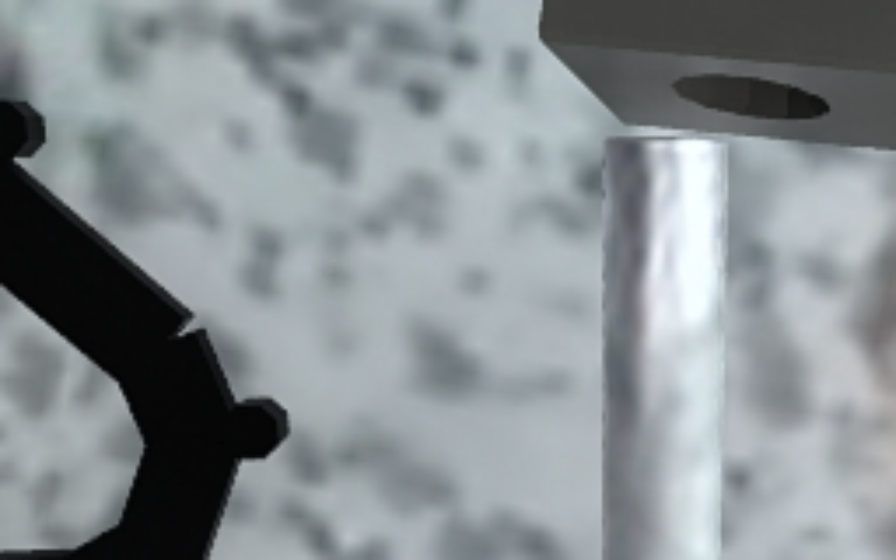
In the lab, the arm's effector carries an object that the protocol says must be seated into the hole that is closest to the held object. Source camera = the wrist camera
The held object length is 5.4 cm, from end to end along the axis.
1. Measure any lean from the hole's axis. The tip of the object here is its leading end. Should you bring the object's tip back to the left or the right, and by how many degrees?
The right, 7°
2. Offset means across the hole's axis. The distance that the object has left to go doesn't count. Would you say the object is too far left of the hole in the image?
Yes
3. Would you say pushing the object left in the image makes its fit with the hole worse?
Yes
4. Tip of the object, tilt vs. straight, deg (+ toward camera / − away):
15°
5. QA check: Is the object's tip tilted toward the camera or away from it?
The tip is tilted 15° toward the camera.
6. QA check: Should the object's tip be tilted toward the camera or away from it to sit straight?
The tip should be tilted 15° away from the camera.
